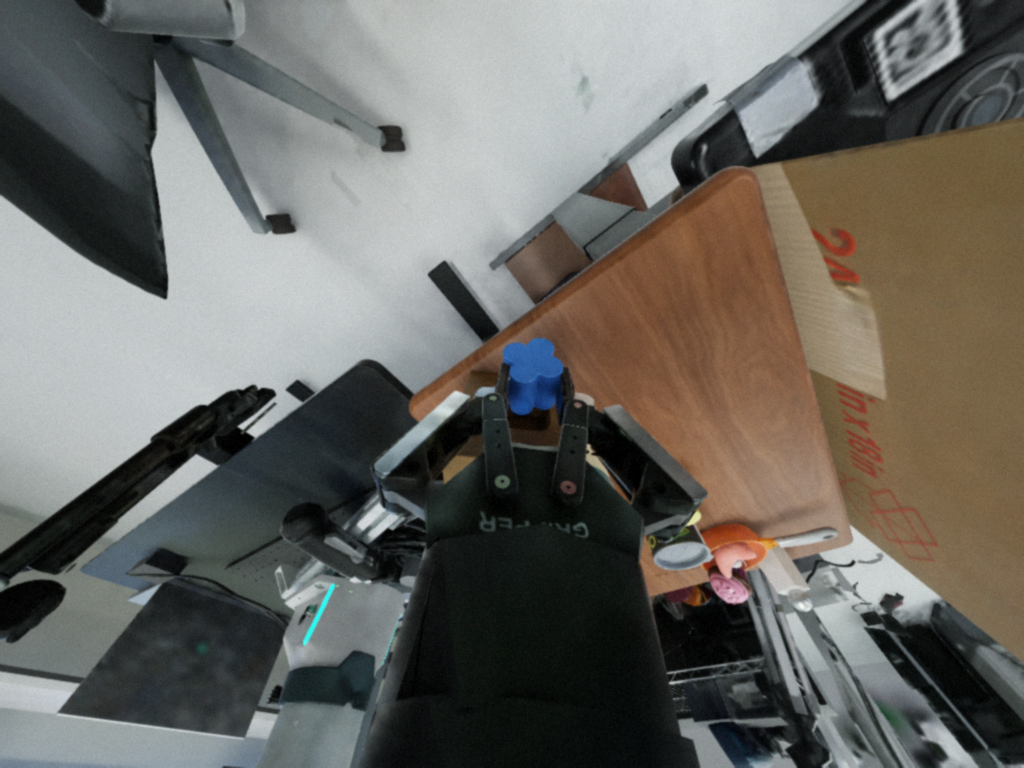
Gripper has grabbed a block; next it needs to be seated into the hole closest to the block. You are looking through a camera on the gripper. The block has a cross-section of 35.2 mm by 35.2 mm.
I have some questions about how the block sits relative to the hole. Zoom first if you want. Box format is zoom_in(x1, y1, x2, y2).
zoom_in(460, 320, 600, 460)
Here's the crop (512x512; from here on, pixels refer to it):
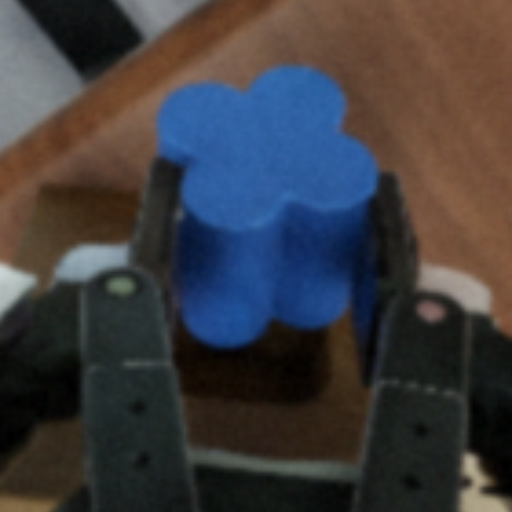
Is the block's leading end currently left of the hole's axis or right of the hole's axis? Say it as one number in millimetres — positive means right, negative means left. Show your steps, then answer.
Leading end at (253, 267), hole at (238, 336)
Gap along the axis ≈ 19.0 mm
Pushed straight in, it lands at (246, 337)
Its miss has a component of 8.4 px right
Scale that way ≈ 4.6 px/mm
Offset = 8.4 / 4.6 = 1.8 mm
Final answer: 1.8
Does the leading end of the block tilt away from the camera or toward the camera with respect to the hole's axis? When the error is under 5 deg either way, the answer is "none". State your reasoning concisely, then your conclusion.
If it were straight, the block would be seen about 54° from end-on
It's seen about 35° from end-on
Its back end leans 54 - 35 = 19° toward the camera, so its leading end points away from the camera
Final answer: Away
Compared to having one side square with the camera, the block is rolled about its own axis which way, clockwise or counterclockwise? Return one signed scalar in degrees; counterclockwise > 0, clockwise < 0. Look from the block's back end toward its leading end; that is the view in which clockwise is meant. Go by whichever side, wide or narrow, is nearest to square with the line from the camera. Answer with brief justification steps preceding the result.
Across its leading end, its midline runs from (171, 285) to (333, 249)
Square to the camera, that would run from (169, 259) to (338, 275)
So it's rolled about 22° counterclockwise
Final answer: 22
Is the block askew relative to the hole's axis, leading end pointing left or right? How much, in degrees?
0 deg
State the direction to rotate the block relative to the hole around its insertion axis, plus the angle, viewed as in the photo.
clockwise, 20°
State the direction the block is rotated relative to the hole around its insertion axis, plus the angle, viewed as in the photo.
counterclockwise, 20°
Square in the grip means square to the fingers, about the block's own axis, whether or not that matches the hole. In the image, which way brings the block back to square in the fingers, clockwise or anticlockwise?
clockwise
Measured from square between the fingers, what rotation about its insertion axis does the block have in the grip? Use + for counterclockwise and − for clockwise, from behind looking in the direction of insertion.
20°
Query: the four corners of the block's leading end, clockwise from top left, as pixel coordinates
(150, 219), (306, 186), (363, 318), (194, 358)
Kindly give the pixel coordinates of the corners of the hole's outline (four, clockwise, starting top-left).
(155, 273), (328, 288), (333, 409), (135, 391)
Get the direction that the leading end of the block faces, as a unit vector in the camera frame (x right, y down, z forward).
[-0.01, 0.59, 0.81]
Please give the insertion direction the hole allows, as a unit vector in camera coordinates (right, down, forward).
[-0.05, 0.82, 0.57]
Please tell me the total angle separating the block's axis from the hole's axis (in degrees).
19 deg
